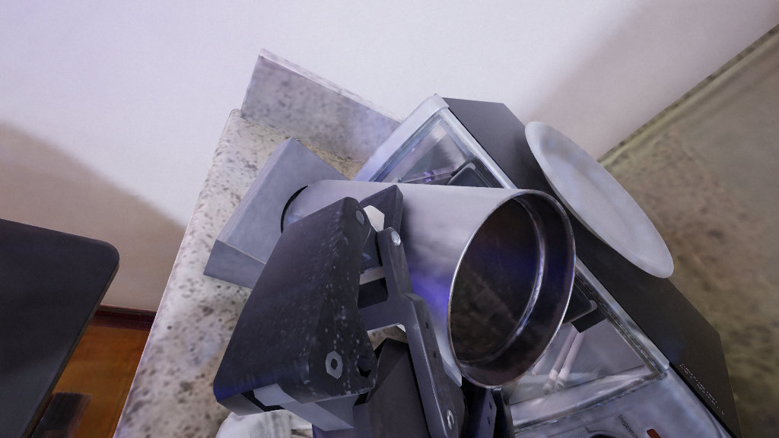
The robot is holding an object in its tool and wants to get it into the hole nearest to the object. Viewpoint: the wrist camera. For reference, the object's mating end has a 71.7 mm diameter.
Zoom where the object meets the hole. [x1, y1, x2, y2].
[230, 10, 630, 410]
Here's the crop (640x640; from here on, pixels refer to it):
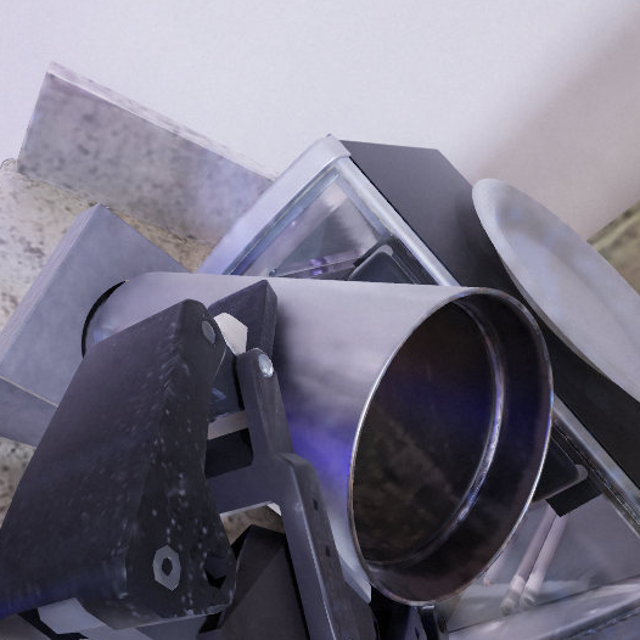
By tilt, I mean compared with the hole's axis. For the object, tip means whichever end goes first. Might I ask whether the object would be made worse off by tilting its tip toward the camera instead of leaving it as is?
No
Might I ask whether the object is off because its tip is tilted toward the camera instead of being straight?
No
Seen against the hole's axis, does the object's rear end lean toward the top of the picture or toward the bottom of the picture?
down
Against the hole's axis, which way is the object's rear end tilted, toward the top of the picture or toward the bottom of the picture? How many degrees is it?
down, 7.9°
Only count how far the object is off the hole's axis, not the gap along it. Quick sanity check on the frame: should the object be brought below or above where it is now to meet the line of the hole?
Below
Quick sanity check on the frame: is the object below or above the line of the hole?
Above
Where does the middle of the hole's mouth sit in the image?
[146, 343]
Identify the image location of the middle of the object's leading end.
[158, 337]
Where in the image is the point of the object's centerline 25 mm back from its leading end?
[178, 344]
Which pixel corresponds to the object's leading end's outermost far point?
[215, 339]
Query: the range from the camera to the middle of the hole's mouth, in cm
30.0 cm
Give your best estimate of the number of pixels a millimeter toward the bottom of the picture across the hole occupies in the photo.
1.8
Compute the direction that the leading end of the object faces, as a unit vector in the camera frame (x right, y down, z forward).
[-0.55, -0.14, 0.82]
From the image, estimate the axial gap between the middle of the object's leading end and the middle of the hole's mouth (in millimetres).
10.9 mm
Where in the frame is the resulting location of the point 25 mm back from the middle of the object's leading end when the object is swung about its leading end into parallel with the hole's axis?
[180, 337]
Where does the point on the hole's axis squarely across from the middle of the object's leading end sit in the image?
[155, 344]
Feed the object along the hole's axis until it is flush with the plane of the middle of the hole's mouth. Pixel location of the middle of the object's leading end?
[149, 337]
